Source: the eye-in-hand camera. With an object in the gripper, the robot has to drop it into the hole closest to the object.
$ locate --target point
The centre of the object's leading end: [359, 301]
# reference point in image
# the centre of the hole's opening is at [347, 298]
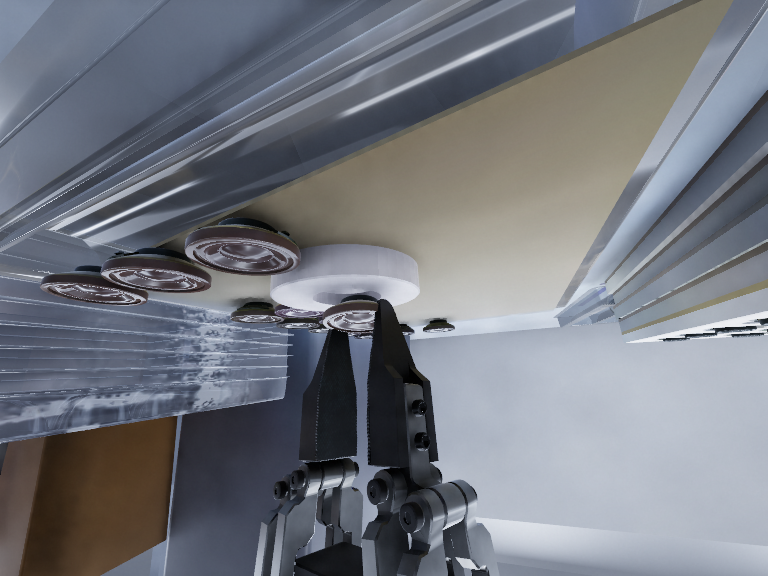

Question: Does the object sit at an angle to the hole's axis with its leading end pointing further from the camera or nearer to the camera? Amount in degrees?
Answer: Further, 9°

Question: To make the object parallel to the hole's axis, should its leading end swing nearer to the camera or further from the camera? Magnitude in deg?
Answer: Nearer, 9°

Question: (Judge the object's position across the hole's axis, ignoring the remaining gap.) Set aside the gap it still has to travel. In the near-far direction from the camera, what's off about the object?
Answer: It's too near the camera.
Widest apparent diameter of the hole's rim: 68 px
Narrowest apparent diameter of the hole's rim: 16 px
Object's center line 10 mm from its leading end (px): [359, 322]
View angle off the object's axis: 68°
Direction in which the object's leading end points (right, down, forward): [-0.04, -0.91, 0.42]
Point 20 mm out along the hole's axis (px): [348, 339]
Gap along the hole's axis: 3.2 mm
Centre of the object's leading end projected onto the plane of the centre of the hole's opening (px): [359, 294]
